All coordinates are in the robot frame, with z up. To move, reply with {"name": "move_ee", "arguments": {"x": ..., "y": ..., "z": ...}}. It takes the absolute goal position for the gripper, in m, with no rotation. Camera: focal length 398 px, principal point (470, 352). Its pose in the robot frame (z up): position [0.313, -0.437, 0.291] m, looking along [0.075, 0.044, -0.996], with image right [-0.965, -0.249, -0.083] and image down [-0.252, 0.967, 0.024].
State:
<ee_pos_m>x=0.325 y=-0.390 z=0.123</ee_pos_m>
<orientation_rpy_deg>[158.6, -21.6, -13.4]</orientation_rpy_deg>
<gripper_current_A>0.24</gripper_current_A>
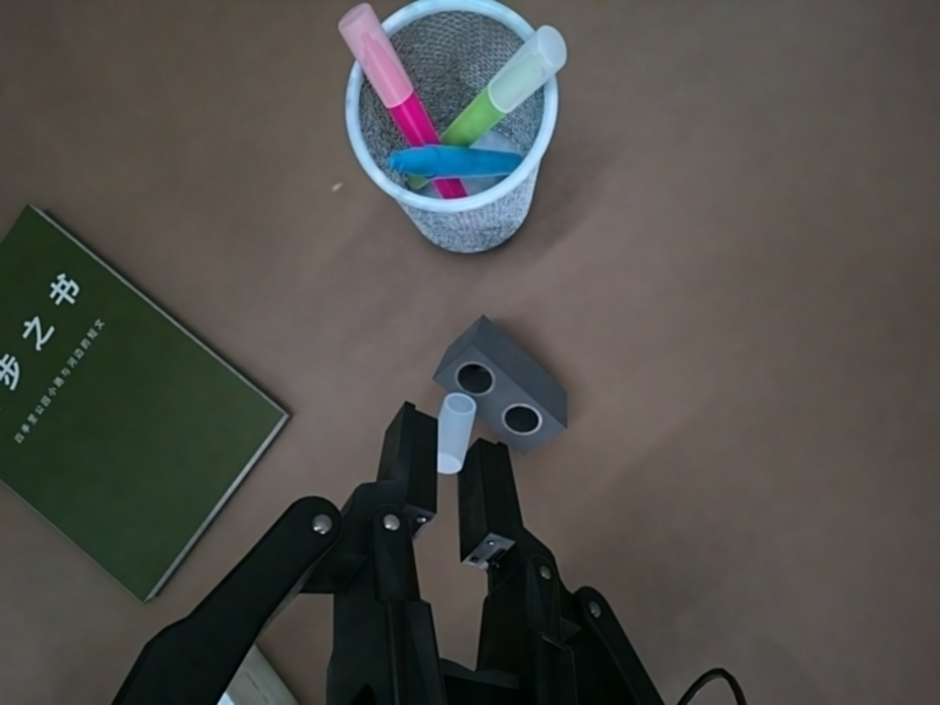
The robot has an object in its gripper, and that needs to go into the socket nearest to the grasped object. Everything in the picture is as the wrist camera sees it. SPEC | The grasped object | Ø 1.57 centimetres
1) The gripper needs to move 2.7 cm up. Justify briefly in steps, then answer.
Now at x=0.325 y=-0.390 z=0.123
Move by x=0.000 y=0.000 z=0.027
x: 0.325 + 0.000 = 0.325
y: -0.390 + 0.000 = -0.390
z: 0.123 + 0.027 = 0.150
So: {"name": "move_ee", "arguments": {"x": 0.325, "y": -0.390, "z": 0.150}}

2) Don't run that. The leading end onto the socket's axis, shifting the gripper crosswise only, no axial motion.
{"name": "move_ee", "arguments": {"x": 0.322, "y": -0.395, "z": 0.126}}
